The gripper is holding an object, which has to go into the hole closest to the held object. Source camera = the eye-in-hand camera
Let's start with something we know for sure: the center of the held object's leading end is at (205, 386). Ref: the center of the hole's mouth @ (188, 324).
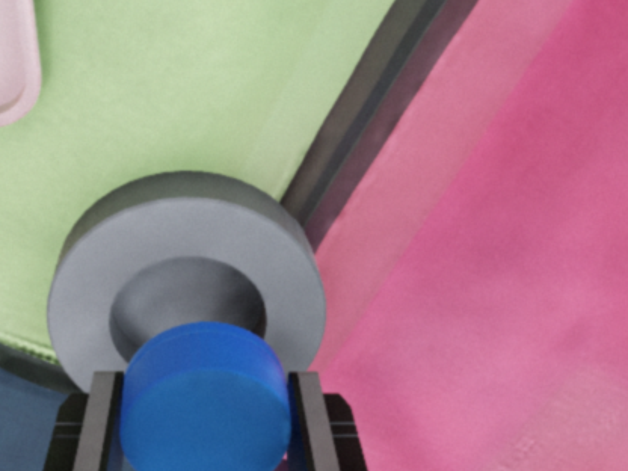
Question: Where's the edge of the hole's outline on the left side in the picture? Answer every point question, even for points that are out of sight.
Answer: (108, 326)

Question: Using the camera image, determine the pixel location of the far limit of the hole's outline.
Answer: (190, 386)

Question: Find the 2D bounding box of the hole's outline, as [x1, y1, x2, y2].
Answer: [109, 256, 266, 385]

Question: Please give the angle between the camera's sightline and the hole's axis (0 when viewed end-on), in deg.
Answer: 35 degrees

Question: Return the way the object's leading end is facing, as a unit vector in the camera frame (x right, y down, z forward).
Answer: [-0.08, -0.50, 0.86]

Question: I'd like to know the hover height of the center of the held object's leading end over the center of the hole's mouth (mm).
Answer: 24.2 mm

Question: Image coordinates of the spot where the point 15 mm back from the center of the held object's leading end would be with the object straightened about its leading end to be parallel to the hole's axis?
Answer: (206, 427)

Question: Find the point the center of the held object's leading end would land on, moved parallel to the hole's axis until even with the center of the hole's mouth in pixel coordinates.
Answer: (203, 330)

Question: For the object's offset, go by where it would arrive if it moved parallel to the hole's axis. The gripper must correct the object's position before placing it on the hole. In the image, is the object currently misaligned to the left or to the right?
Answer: To the right

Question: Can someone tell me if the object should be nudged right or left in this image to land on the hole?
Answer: It should be nudged left.

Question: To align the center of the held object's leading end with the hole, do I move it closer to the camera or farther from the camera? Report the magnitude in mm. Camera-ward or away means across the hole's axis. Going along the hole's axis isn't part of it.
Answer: closer, 2.1 mm

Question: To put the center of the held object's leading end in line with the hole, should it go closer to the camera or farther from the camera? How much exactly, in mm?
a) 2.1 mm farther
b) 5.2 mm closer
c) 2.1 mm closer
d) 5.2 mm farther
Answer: c

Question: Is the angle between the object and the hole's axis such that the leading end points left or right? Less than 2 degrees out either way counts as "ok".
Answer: ok
